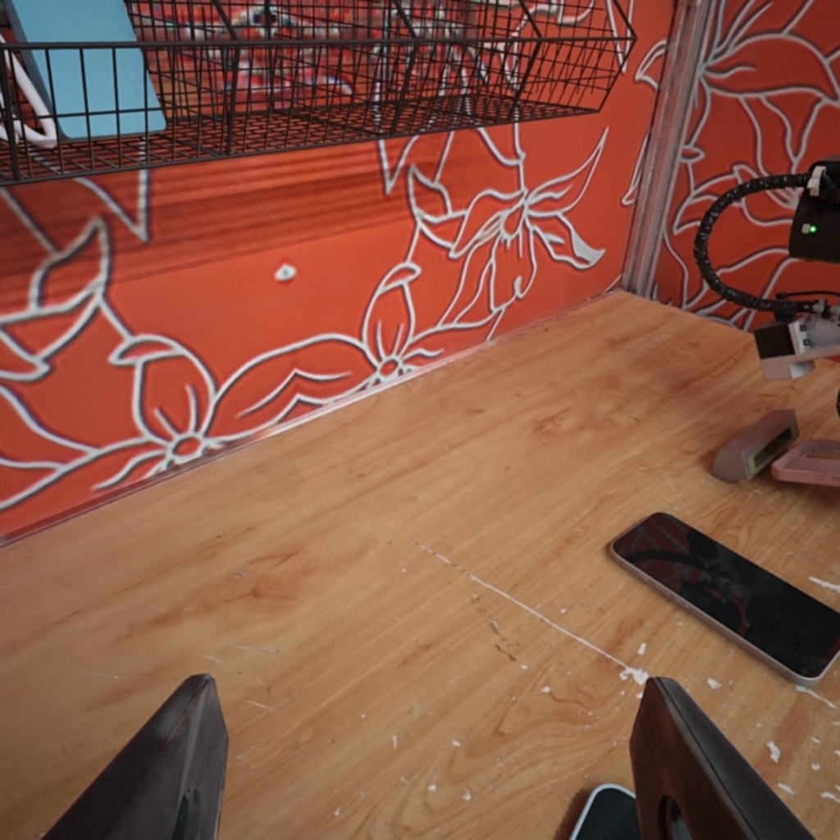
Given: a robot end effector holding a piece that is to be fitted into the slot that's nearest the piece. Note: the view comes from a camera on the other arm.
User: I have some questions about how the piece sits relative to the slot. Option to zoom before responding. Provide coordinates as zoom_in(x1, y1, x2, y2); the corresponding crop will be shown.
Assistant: zoom_in(710, 390, 840, 520)
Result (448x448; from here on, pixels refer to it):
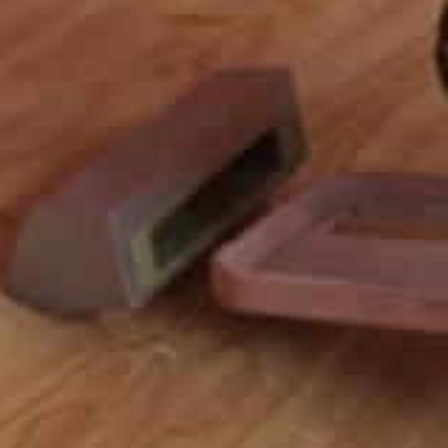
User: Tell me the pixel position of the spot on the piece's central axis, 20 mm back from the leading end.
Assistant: (348, 241)
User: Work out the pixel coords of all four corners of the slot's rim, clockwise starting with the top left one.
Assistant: (147, 229), (275, 124), (284, 165), (157, 273)
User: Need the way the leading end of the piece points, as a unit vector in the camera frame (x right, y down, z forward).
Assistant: [-0.61, -0.04, 0.79]
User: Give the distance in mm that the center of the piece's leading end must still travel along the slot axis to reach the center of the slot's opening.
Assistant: 9.3 mm
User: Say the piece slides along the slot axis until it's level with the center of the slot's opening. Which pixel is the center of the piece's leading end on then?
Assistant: (222, 234)
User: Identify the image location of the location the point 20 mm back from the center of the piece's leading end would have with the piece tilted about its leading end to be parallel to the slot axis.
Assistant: (348, 233)
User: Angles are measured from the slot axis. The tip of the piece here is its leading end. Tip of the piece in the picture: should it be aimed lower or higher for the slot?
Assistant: lower
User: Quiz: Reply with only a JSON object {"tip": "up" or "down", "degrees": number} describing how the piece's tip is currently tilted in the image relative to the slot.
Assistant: {"tip": "up", "degrees": 5}
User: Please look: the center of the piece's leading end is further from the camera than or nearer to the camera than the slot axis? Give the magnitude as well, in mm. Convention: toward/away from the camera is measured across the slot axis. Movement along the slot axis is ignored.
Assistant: further, 1.5 mm
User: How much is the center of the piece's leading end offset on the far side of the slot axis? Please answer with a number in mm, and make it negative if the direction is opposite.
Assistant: 1.5
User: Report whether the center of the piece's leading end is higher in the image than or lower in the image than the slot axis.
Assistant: lower
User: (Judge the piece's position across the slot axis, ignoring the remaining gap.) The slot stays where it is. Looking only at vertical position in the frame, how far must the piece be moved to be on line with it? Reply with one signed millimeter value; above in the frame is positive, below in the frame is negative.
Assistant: +9.7 mm
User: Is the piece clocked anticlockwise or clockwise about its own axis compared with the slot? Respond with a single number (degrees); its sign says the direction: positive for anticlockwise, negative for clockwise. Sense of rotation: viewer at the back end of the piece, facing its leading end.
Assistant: -1
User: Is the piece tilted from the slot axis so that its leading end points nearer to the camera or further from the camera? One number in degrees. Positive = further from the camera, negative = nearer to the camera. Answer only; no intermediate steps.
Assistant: 0
